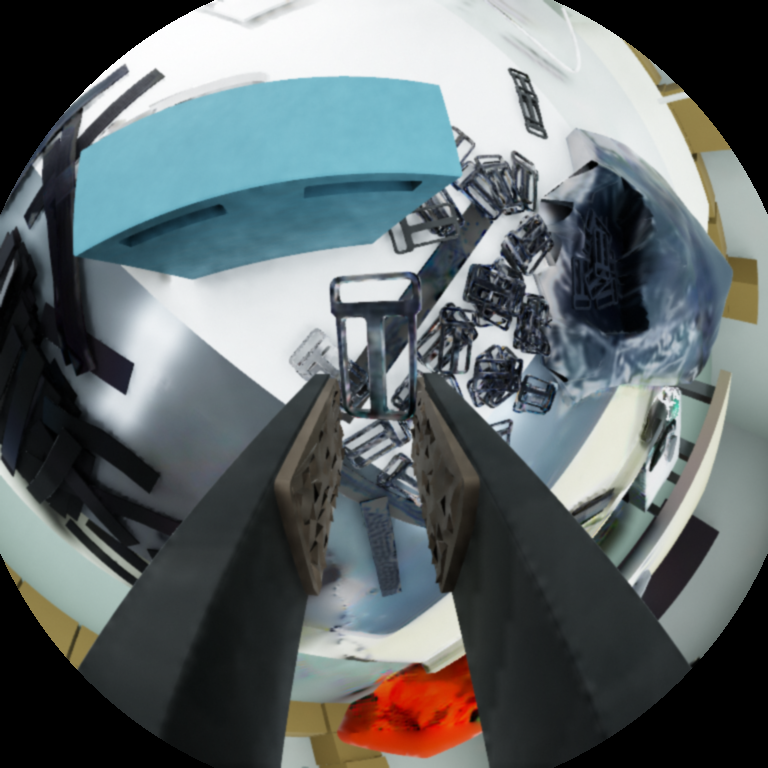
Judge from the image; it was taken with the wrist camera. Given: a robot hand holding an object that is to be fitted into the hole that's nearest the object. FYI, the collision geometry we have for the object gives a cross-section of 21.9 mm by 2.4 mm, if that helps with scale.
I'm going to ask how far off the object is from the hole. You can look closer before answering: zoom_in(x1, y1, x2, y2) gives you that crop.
zoom_in(140, 130, 510, 500)
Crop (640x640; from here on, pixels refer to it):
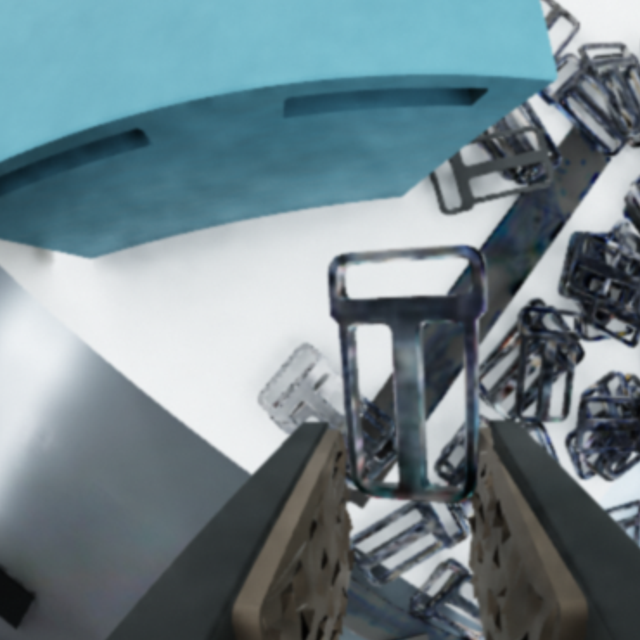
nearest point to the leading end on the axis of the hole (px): (408, 245)
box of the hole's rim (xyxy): [283, 88, 490, 118]
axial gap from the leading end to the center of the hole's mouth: 20.5 mm
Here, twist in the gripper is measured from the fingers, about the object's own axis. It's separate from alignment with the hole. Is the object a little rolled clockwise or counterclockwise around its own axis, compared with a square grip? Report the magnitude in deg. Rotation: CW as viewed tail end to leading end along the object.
16 degrees counterclockwise
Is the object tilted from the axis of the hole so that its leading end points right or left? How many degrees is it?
6 degrees right
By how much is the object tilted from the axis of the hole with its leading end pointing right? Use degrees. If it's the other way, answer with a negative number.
+6
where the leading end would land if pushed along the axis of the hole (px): (381, 107)
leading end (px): (403, 248)
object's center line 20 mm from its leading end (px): (410, 393)
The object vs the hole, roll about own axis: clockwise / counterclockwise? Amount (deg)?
31 degrees counterclockwise
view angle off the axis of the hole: 68 degrees
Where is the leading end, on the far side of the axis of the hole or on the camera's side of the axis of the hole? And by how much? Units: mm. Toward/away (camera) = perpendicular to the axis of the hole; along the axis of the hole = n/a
3.2 mm to the far side
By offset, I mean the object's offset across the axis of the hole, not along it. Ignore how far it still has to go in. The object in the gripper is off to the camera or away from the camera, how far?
Away from the camera, 3.2 mm.
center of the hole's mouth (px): (386, 98)
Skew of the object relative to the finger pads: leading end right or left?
left
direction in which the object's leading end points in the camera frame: [-0.04, -0.95, -0.29]
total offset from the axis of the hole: 3.3 mm
